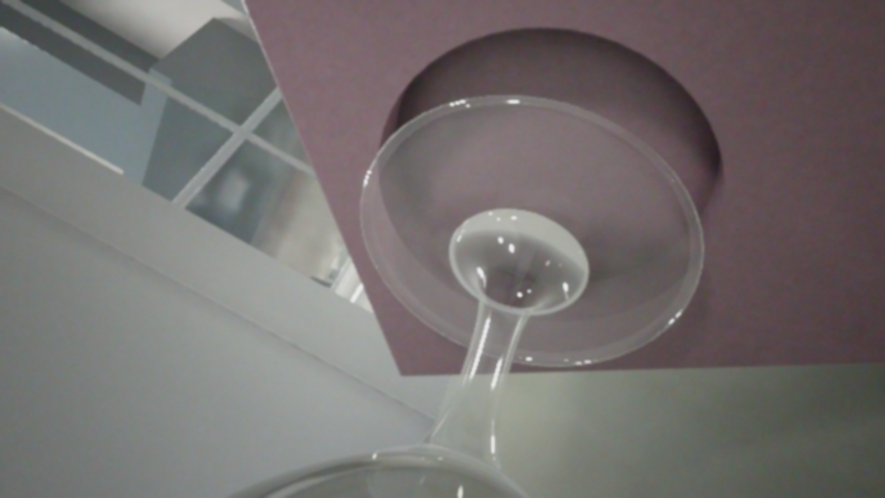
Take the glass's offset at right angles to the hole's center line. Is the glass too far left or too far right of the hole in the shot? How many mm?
Left, 1.0 mm

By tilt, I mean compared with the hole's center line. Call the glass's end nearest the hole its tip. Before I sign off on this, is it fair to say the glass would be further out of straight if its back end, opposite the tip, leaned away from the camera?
Yes

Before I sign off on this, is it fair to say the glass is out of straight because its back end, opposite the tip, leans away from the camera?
Yes

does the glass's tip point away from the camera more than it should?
no

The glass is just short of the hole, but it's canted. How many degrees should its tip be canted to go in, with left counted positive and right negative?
+2°

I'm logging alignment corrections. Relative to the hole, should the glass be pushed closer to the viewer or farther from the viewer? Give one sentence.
It should be pushed closer to the viewer.

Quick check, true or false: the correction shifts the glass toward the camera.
True

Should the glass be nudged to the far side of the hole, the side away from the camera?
No
